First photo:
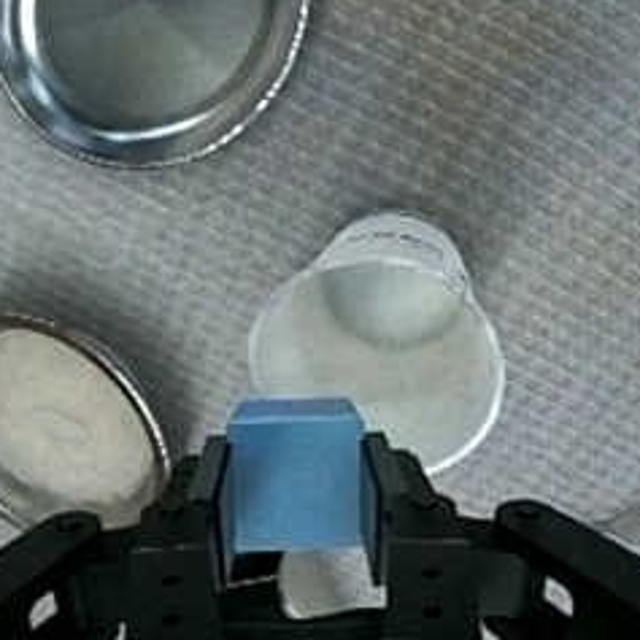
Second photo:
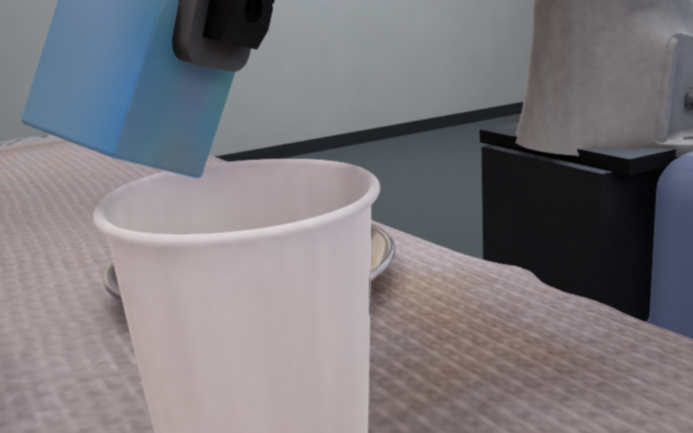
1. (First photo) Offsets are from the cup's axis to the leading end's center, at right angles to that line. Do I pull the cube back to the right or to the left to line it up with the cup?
right
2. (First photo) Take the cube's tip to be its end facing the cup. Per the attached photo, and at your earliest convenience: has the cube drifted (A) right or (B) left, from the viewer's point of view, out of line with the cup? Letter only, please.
B
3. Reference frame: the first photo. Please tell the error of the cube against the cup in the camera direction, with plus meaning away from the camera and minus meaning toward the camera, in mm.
+22.8 mm
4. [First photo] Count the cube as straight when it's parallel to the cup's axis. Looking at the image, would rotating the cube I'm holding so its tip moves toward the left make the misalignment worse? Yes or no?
Yes
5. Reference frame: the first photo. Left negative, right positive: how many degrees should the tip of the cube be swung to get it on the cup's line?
6.3°
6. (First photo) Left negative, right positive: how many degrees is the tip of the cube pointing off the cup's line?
-6.3°
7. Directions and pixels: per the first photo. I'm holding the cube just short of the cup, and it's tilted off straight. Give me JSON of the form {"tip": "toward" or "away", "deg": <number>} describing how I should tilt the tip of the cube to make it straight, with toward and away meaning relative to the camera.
{"tip": "toward", "deg": 25.5}
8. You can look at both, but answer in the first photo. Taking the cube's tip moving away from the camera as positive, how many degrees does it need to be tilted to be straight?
-25.5°
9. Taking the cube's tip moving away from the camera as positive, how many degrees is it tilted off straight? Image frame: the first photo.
25.5°
